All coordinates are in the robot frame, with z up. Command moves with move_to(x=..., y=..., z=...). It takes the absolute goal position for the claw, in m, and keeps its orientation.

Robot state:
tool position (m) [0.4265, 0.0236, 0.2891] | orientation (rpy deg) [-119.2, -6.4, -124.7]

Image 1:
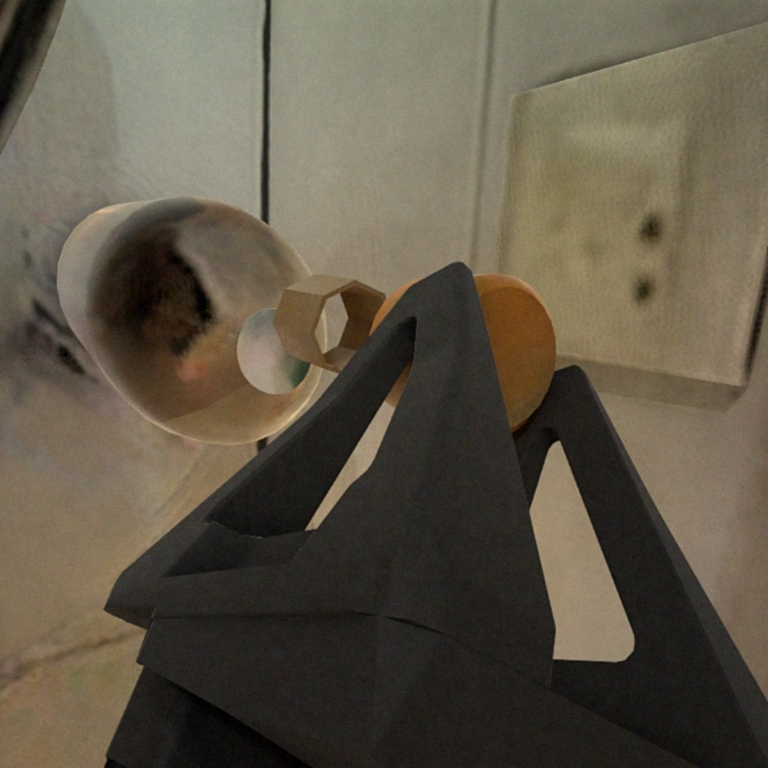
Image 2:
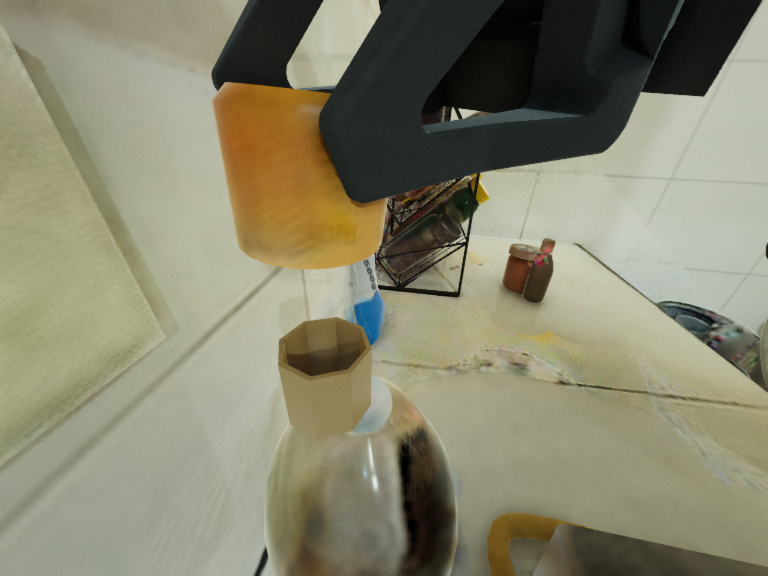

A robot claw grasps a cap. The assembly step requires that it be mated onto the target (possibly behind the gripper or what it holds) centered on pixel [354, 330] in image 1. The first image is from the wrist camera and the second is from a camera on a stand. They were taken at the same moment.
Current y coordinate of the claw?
0.0236 m
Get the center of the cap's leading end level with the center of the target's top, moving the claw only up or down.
move_to(x=0.4265, y=0.0236, z=0.2547)
